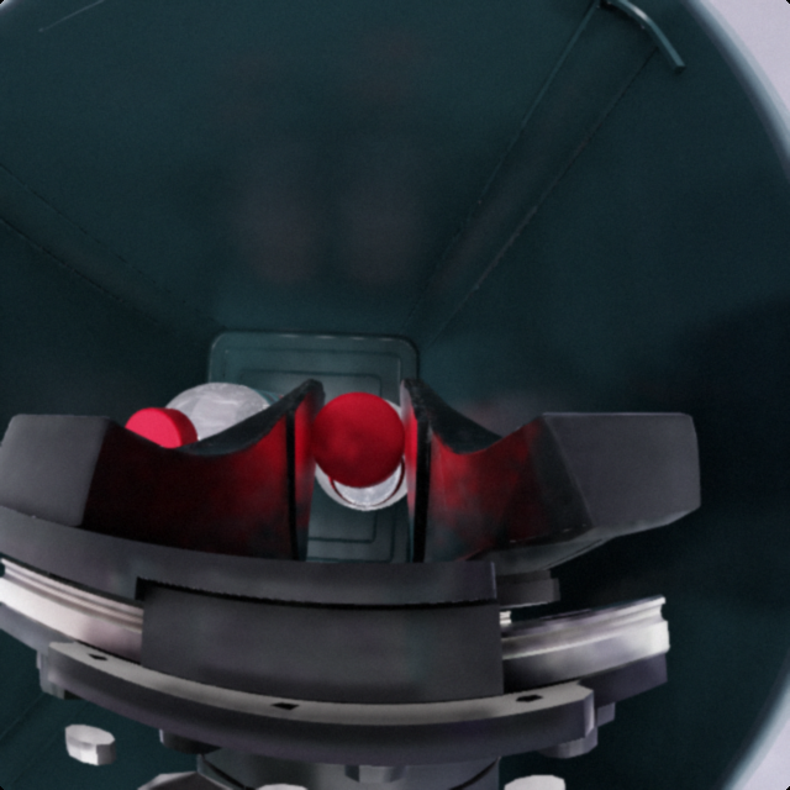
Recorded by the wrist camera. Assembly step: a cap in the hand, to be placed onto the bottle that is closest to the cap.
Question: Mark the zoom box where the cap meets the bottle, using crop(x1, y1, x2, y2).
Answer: crop(270, 340, 460, 530)
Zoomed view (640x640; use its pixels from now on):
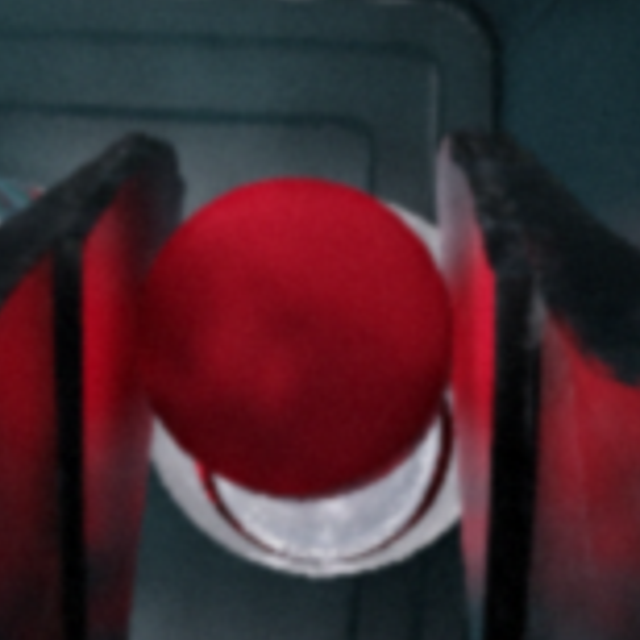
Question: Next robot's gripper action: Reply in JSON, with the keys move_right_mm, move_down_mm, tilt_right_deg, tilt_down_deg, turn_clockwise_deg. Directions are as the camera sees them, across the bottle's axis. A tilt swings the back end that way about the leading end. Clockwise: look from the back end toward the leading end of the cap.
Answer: {"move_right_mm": 1.9, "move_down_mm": 11.6, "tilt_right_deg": 4, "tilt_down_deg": 13, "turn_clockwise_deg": 0}
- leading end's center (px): (303, 351)
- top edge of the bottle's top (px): (321, 340)
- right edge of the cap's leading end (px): (454, 349)
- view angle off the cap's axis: 10.1°
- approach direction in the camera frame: [-0.07, 0.05, 1.00]
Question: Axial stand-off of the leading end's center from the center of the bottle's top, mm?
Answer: Hard to tell when looking along the axis: roughly 0 to 8 mm. A look from the side would help.
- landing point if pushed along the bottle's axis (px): (304, 347)
